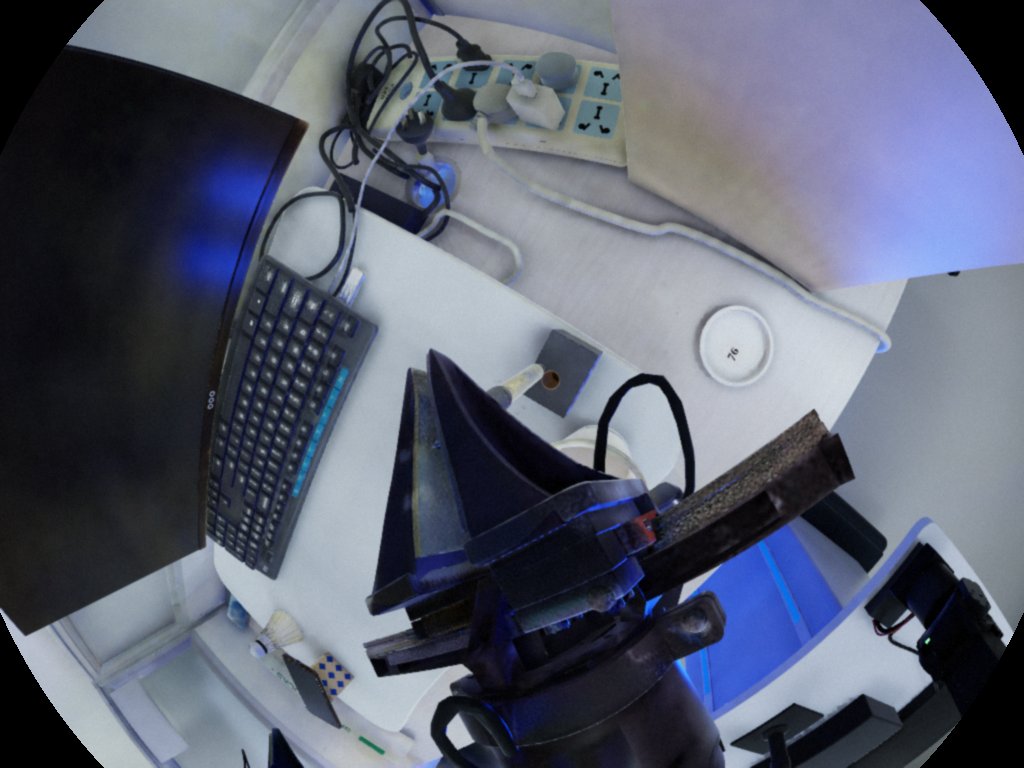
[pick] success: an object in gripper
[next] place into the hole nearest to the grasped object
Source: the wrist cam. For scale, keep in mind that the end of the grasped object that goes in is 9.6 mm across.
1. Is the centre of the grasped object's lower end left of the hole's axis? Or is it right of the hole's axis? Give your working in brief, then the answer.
Leading end at (539, 368), hole at (550, 380)
Gap along the axis ≈ 8.5 mm
Pushed straight in, it lands at (542, 367)
Its miss has a component of 8.0 px left
Scale that way ≈ 1.55 px/mm
Offset = 8.0 / 1.55 = 5.2 mm
So: left
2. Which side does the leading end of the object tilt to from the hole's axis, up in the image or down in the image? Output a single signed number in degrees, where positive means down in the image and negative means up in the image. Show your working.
Leading end at (539, 368)
50 mm back along its center line: (517, 384)
If it were straight, that would be at (515, 379)
The difference has a component of 5.6 px down in the image
At about 2.04 px/mm, that's 5.6 / 2.04 = 2.7 mm
Its rear end leans asin(2.7 / 50) = 3° that way, so its leading end points up in the image
So: -3
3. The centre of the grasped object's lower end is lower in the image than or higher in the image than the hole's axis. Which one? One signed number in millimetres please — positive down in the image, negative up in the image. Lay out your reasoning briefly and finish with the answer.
Leading end at (539, 368), hole at (550, 380)
Gap along the axis ≈ 8.5 mm
Pushed straight in, it lands at (542, 367)
Its miss has a component of 12.2 px up in the image
Scale that way ≈ 1.58 px/mm
Offset = 12.2 / 1.58 = 7.7 mm
So: -7.7
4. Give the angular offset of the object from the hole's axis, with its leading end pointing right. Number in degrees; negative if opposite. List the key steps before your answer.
Leading end at (539, 368)
50 mm back along its center line: (517, 384)
If it were straight, that would be at (515, 379)
The difference has a component of 2.1 px right
At about 1.97 px/mm, that's 2.1 / 1.97 = 1.1 mm
Its rear end leans asin(1.1 / 50) = 1° that way, so its leading end points left
So: -1
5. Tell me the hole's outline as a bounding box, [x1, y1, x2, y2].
[542, 371, 559, 388]
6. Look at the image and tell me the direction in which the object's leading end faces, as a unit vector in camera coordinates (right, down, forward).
[0.28, -0.19, 0.94]
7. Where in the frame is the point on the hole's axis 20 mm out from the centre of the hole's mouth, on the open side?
(543, 384)
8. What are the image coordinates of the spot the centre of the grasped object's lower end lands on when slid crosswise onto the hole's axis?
(547, 381)
